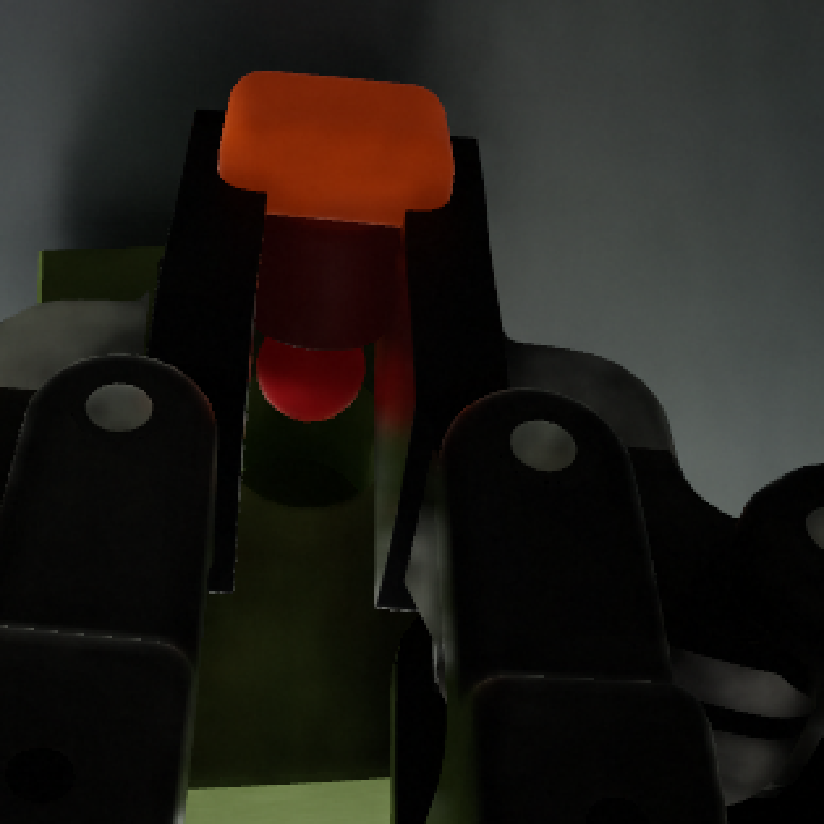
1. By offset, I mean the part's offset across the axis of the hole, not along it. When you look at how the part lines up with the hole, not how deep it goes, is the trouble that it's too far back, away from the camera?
No
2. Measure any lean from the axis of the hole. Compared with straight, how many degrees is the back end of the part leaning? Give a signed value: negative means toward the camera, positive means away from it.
+22°
